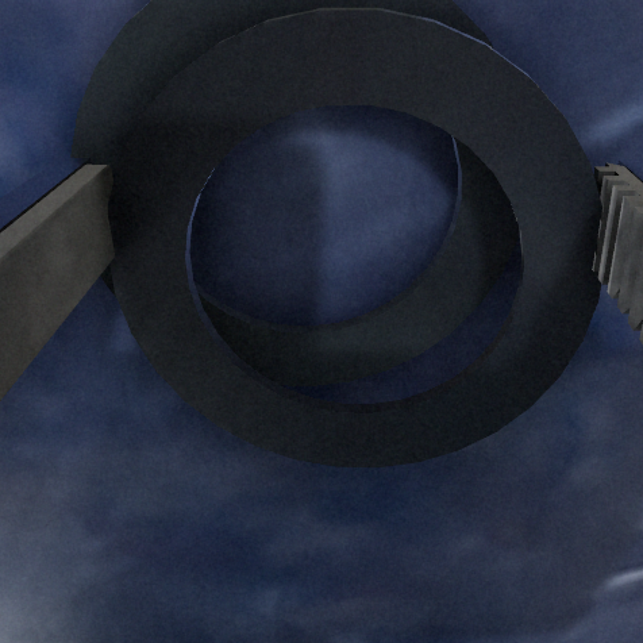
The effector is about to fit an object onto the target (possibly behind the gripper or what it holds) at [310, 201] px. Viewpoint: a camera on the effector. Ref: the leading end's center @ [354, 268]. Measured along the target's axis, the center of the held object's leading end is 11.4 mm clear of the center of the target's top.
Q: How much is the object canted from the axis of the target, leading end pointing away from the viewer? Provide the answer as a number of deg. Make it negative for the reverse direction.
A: 3
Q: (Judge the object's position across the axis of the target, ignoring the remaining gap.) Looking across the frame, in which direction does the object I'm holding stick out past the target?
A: To the right.
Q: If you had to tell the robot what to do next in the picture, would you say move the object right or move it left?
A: I'd say move it left.
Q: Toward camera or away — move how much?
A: 6.1 mm toward the camera.
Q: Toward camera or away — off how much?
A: 6.1 mm away from the camera.
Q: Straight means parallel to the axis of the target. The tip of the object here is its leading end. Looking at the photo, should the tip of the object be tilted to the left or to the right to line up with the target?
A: To the left.
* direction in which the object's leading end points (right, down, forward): [0.04, -0.49, 0.87]
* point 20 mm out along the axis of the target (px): [319, 262]
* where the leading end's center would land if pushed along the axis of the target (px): [346, 234]
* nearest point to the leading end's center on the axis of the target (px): [315, 233]
